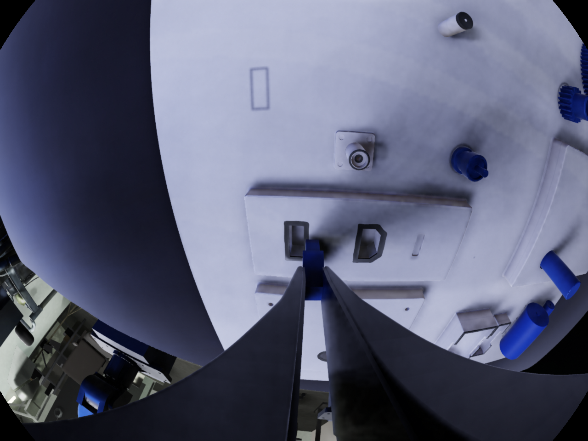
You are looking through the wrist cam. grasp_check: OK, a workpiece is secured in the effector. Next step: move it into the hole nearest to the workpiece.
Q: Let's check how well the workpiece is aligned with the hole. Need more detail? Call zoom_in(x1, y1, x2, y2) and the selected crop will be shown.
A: zoom_in(230, 200, 360, 330)
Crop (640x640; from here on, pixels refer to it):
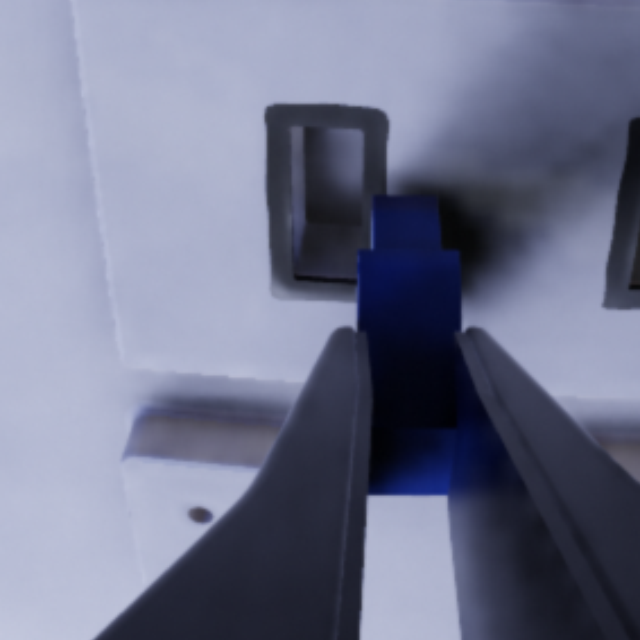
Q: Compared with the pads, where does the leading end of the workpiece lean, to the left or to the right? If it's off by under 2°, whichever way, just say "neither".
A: neither
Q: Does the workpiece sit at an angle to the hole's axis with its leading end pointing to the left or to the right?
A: left
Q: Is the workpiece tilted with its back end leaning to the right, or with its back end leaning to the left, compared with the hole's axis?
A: right
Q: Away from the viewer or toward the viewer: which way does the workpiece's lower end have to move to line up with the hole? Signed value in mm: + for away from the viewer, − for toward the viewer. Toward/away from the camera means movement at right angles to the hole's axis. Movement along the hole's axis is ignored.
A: -4.9
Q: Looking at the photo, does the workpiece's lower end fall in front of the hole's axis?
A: no
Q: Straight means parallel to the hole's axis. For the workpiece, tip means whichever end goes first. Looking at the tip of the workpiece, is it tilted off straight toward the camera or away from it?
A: Toward
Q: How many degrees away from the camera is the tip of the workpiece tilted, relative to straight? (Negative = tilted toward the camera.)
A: -4°
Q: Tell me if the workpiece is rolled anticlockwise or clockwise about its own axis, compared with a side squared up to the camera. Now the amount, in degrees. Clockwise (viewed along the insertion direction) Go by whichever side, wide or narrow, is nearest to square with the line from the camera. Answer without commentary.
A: 4° clockwise
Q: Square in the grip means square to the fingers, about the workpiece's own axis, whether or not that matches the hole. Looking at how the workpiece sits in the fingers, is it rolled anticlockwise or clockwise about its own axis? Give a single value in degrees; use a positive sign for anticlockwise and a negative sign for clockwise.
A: 0
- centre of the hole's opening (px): (326, 208)
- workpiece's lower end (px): (401, 264)
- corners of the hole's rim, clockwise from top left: (288, 125), (365, 129), (361, 285), (291, 280)
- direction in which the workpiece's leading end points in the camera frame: [0.03, -0.56, 0.83]
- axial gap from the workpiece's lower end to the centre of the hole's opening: 1.1 mm
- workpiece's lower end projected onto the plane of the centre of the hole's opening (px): (402, 257)
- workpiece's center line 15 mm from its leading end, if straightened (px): (392, 361)
